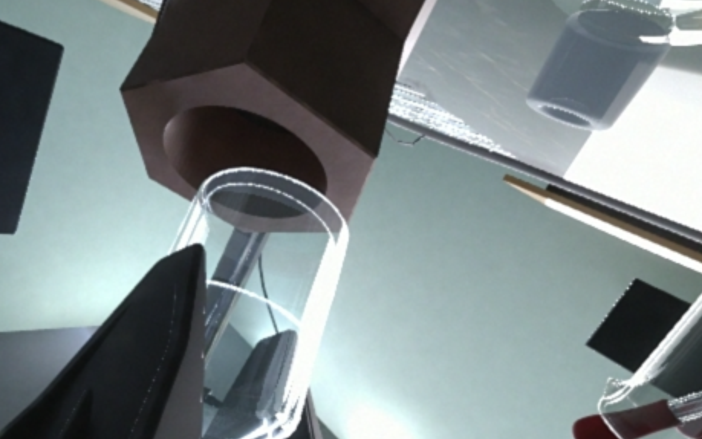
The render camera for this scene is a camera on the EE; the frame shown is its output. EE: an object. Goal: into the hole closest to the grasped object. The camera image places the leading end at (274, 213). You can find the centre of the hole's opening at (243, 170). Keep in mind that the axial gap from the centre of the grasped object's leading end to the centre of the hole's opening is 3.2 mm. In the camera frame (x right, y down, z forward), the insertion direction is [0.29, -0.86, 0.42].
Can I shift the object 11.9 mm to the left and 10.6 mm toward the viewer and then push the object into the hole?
Yes. It's already straight, so go ahead.

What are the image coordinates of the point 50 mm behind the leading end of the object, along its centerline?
(210, 386)

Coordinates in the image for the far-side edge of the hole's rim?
(232, 209)

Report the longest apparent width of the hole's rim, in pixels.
173 px

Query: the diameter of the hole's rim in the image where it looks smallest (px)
97 px

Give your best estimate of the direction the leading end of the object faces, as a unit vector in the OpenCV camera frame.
[0.31, -0.85, 0.42]

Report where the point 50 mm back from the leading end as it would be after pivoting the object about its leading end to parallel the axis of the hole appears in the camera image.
(214, 388)

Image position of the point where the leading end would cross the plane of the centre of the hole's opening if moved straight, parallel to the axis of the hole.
(277, 204)

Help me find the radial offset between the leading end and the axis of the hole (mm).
15.9 mm
